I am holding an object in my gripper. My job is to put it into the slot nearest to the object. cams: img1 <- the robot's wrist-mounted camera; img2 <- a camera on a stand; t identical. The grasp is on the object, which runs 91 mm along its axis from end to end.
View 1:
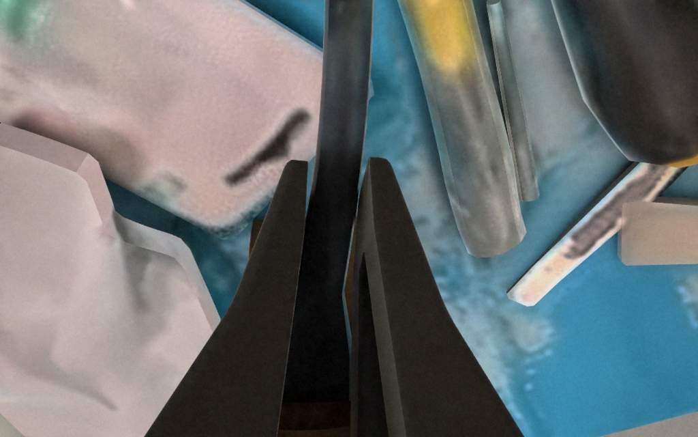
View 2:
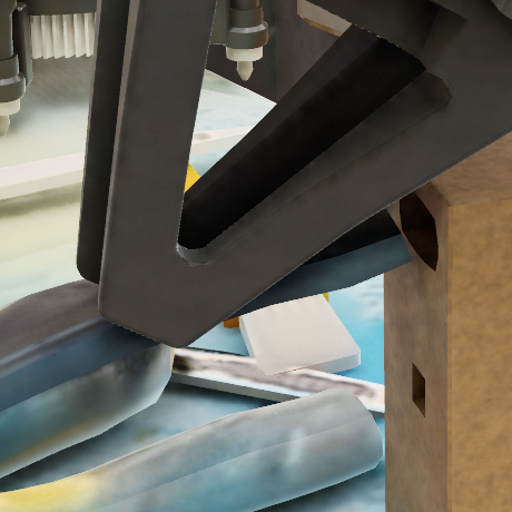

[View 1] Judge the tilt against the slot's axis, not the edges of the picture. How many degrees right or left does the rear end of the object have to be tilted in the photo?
5° left.
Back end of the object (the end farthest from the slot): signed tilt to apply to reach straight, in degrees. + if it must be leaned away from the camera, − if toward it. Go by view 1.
-20°
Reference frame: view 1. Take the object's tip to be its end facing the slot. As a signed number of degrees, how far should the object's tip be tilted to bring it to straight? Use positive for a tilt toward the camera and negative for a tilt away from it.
-20°
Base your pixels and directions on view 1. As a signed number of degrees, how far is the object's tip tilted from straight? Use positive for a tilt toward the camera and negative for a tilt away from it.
+20°
